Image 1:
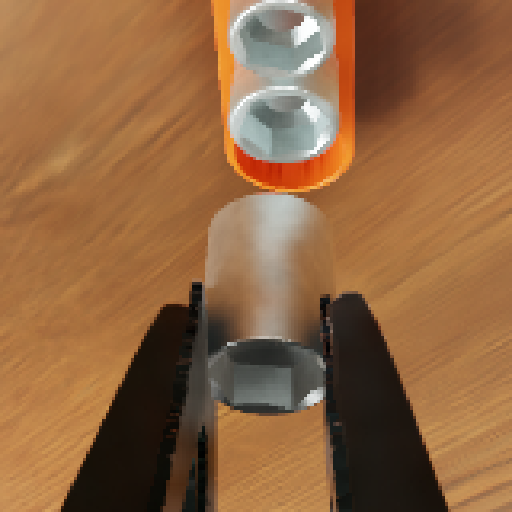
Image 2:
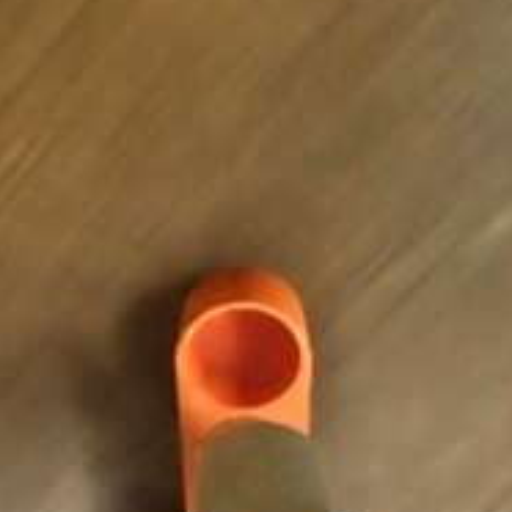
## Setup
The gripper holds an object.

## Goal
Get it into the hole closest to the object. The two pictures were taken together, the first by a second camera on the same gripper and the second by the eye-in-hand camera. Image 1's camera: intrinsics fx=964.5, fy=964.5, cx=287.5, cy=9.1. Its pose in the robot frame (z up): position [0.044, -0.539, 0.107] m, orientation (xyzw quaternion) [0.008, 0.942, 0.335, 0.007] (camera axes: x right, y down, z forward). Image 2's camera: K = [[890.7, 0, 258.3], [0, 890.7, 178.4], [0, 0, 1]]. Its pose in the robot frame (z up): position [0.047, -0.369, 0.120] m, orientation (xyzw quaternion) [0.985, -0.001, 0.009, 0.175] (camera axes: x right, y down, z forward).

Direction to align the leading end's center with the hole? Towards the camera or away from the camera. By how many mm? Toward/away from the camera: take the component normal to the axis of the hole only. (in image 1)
away, 5 mm
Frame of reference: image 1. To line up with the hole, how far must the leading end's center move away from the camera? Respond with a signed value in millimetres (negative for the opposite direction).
5
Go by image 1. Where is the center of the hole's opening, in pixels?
x=290, y=152
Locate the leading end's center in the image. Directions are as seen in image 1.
x=271, y=232
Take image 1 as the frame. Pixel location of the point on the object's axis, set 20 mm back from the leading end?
x=266, y=375
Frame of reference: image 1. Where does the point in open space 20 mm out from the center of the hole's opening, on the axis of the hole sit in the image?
x=289, y=268
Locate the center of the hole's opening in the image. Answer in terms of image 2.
x=242, y=359
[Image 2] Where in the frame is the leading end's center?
x=261, y=471
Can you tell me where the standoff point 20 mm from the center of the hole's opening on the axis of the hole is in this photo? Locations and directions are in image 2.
x=242, y=449
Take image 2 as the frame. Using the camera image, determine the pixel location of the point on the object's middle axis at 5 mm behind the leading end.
x=262, y=501
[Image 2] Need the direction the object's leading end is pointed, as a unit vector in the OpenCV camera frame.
[-0.02, -0.37, 0.93]
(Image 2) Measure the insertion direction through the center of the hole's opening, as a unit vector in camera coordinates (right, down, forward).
[-0.02, -0.34, 0.94]
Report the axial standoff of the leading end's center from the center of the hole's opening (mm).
18 mm
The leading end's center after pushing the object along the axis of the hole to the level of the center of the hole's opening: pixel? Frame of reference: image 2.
x=258, y=388
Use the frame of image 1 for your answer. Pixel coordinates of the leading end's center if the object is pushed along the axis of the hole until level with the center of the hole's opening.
x=274, y=129
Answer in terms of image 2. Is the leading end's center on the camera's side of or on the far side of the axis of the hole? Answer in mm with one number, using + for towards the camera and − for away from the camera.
-5
